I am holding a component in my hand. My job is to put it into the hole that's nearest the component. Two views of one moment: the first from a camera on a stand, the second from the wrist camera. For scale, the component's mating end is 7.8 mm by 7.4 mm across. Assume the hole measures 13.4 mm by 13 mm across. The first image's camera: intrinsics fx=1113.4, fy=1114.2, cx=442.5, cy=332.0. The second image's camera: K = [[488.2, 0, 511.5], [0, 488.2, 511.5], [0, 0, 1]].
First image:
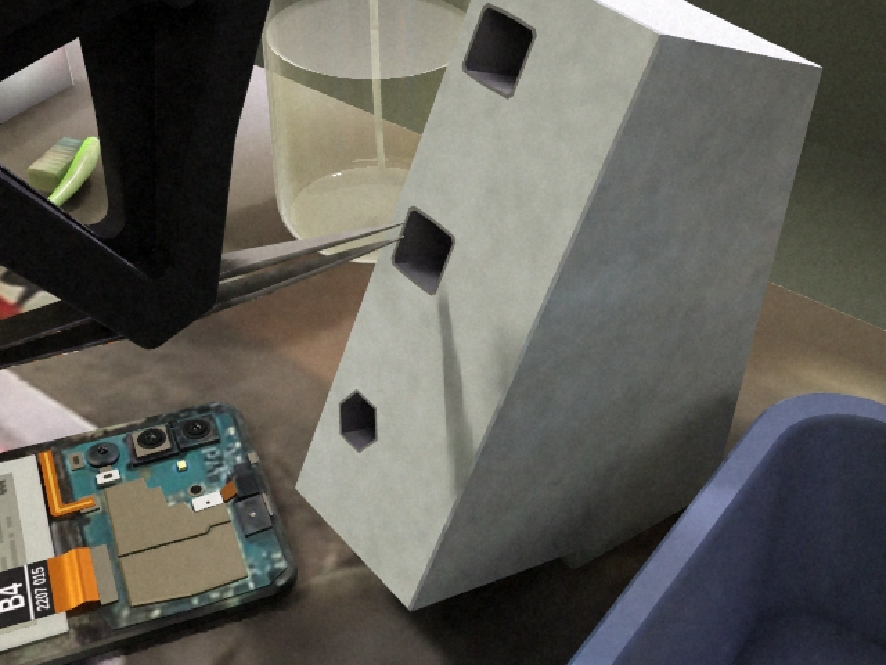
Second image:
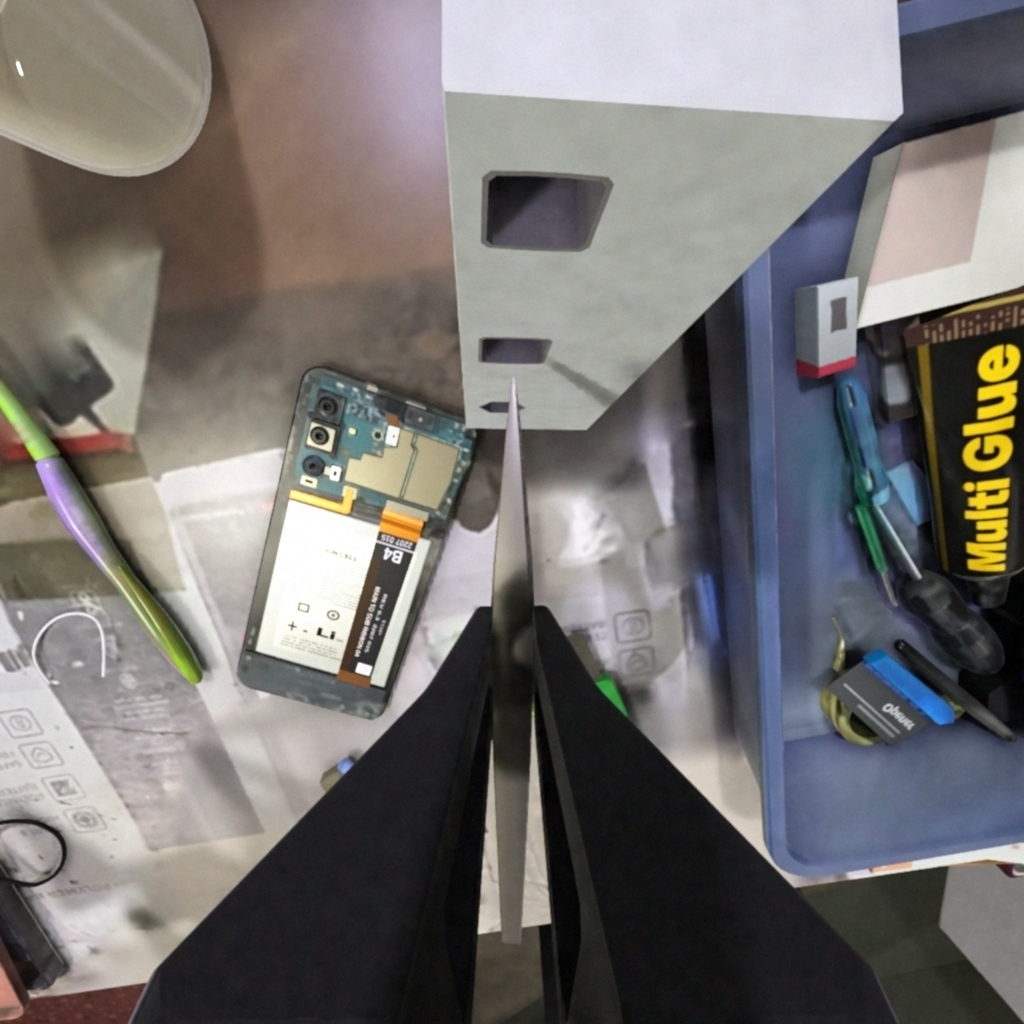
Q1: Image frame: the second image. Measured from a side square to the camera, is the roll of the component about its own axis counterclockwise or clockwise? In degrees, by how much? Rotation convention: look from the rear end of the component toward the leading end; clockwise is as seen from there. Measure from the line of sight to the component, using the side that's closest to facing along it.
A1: 7° counterclockwise
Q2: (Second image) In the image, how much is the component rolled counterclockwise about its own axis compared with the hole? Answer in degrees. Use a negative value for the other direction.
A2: 12
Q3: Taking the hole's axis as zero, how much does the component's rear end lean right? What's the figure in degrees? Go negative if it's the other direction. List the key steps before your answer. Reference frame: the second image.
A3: Leading end at (514, 377)
50 mm back along its center line: (512, 613)
If it were straight, that would be at (515, 628)
The difference has a component of 2.2 px left
At about 4.83 px/mm, that's 2.2 / 4.83 = 0.5 mm
Its rear end leans asin(0.5 / 50) = 1° that way, so its leading end points right
Answer: -1
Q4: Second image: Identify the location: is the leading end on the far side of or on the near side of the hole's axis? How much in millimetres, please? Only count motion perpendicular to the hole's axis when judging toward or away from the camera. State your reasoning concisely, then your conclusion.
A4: The second image: leading end at (514, 377), hole at (513, 351)
The first image: leading end at (403, 230), hole at (422, 250)
Let g be the gap along the axis, d the offset away from the second image's camera, and s the offset to the right in the second image
s ≈ 0.1 mm
In the second image it looks 5.0 mm out along the axis: 0.93 g + 0.37 d = 5.0
In the first image it looks -4.2 mm across the axis (down is positive): 0.9 d + 0.44 s = -4.2
Solving: g = 7.3 mm, d = -4.7 mm
Answer: 4.7 mm to the near side
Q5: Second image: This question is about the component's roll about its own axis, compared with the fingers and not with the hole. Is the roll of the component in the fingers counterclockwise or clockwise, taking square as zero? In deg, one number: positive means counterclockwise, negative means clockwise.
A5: 7
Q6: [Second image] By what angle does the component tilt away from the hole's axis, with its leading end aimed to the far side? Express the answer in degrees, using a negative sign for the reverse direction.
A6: -13
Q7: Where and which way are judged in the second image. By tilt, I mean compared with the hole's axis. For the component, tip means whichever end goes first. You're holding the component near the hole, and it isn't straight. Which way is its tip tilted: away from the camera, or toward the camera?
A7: toward
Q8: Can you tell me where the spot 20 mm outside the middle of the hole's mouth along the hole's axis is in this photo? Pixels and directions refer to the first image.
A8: (349, 253)
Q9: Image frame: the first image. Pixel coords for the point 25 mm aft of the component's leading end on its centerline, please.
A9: (301, 259)
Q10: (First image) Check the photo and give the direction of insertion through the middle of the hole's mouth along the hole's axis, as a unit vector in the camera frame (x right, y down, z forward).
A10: [0.69, -0.08, 0.72]
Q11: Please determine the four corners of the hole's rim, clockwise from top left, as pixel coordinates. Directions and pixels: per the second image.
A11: (482, 338), (549, 339), (540, 363), (481, 362)
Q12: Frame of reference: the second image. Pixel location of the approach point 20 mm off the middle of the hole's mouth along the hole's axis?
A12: (513, 445)
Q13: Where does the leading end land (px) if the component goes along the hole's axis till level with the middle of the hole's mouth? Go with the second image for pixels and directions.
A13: (513, 342)
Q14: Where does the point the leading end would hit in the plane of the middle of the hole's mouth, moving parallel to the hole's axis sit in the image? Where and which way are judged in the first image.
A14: (429, 229)
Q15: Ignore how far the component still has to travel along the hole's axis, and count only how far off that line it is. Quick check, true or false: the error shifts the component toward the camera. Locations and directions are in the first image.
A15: True
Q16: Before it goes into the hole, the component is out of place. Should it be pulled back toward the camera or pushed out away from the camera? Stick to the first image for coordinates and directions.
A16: Pushed out
